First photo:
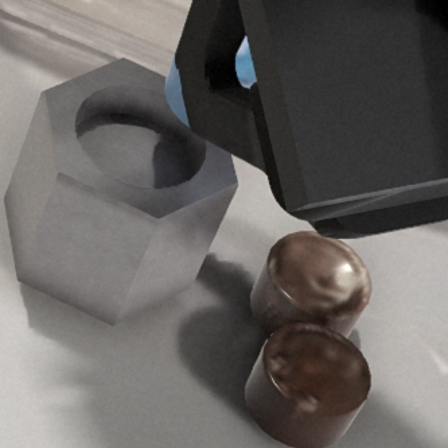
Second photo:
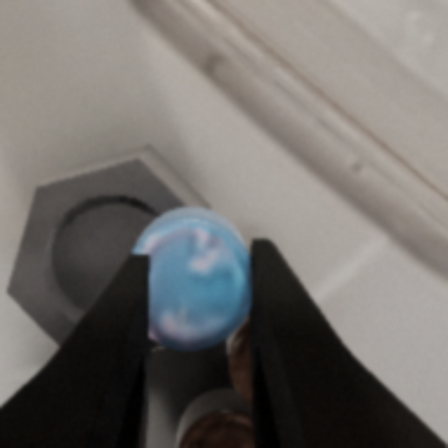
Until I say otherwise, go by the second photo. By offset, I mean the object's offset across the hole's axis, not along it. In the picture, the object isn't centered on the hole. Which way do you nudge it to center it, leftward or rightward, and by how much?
Leftward, 13.8 mm
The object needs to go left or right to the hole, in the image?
Left
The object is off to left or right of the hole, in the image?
Right
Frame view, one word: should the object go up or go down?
down
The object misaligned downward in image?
No
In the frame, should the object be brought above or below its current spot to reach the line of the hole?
Below
